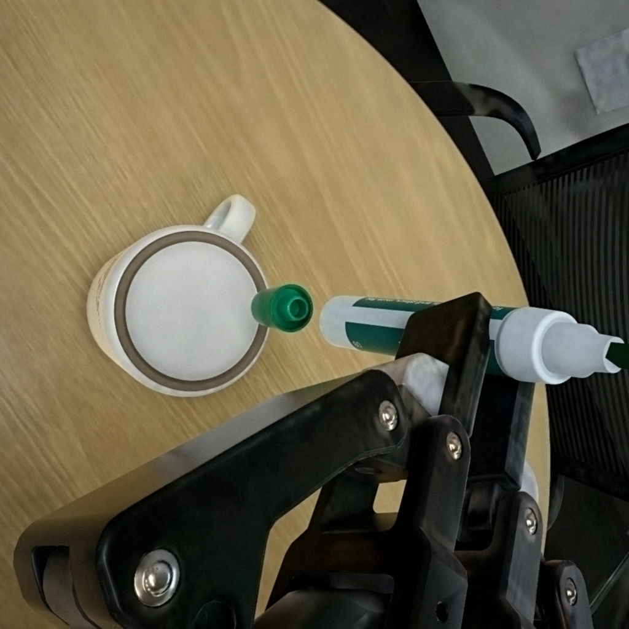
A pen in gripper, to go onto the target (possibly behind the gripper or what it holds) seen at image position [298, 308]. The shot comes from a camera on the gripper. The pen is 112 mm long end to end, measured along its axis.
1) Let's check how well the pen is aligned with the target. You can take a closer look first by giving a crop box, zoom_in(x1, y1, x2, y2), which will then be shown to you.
zoom_in(240, 250, 390, 400)
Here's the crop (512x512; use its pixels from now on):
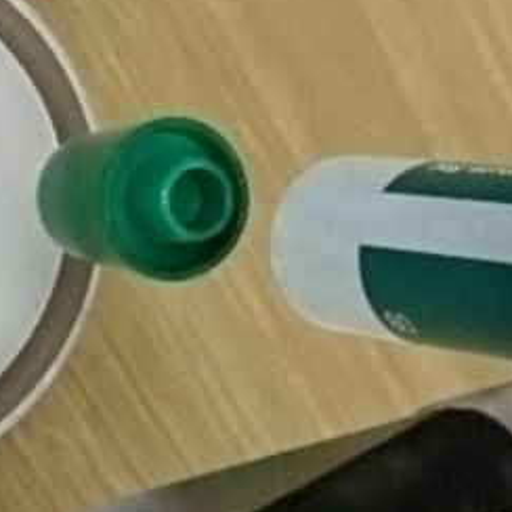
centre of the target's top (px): [198, 200]
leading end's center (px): [343, 242]
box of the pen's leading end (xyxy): [266, 155, 417, 329]
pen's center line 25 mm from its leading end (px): [480, 260]
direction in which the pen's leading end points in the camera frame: [-0.47, -0.05, 0.88]
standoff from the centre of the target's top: 2.12 cm
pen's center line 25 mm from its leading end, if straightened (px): [484, 251]
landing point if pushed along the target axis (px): [245, 236]
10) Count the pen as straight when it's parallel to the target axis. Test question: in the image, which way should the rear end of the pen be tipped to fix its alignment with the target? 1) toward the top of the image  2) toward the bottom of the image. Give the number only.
1
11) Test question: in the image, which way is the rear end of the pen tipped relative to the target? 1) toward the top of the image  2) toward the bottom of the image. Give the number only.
2
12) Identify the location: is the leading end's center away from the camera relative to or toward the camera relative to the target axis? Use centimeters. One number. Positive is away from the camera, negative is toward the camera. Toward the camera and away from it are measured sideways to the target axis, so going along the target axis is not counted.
+0.62
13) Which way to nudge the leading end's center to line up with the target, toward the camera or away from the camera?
toward
